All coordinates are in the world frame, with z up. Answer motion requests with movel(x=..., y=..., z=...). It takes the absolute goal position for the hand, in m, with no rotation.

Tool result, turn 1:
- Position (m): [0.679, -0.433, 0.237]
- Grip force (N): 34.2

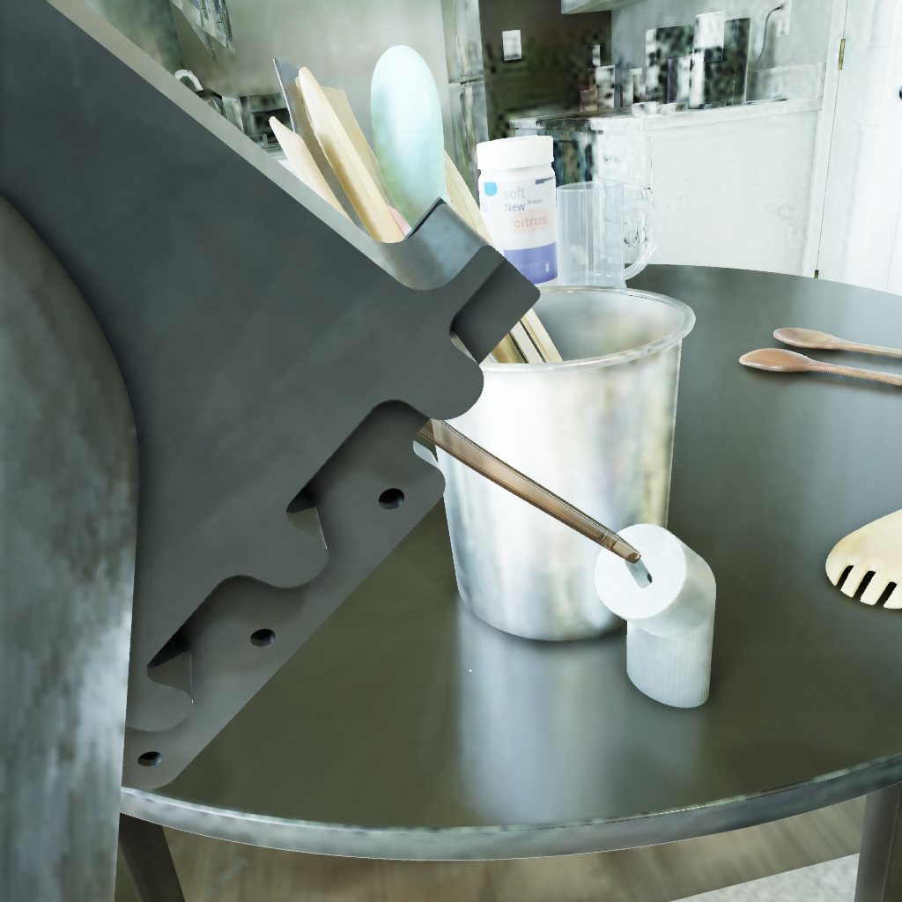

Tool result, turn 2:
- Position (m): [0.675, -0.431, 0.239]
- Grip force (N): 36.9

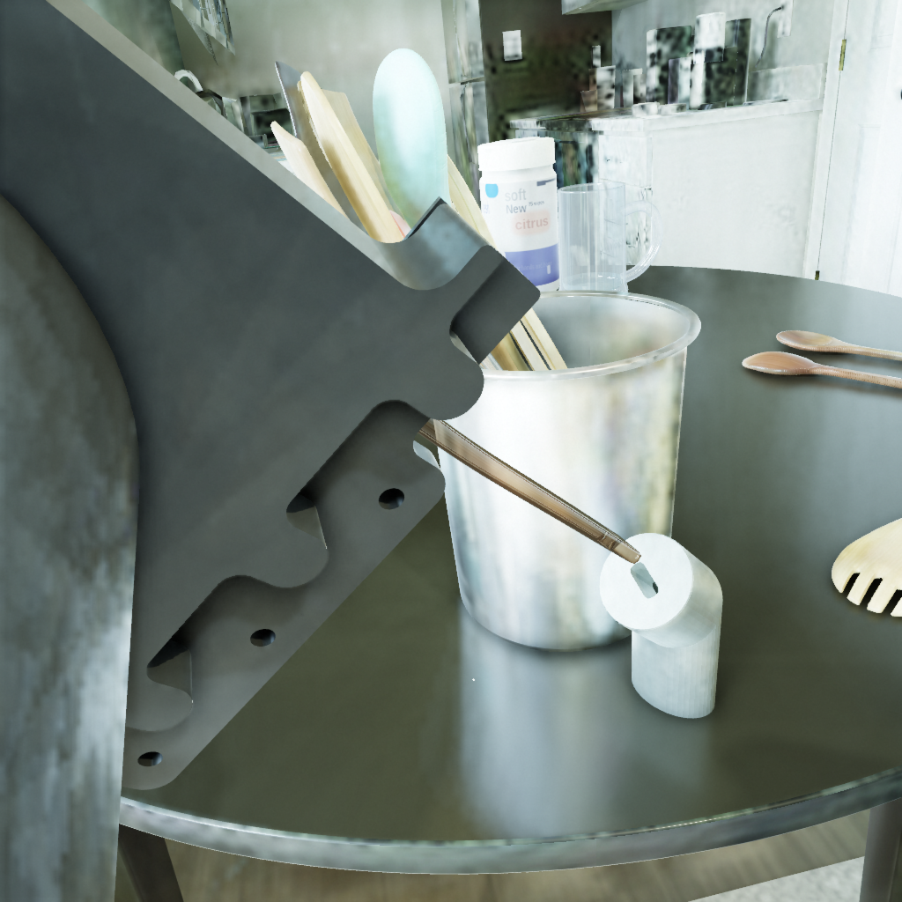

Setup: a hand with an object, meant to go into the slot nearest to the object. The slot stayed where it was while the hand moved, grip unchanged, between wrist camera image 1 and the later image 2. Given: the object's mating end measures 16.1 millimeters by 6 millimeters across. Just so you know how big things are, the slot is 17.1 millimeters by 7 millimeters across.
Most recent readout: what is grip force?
36.9 N

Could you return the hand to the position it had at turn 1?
movel(x=0.679, y=-0.433, z=0.237)
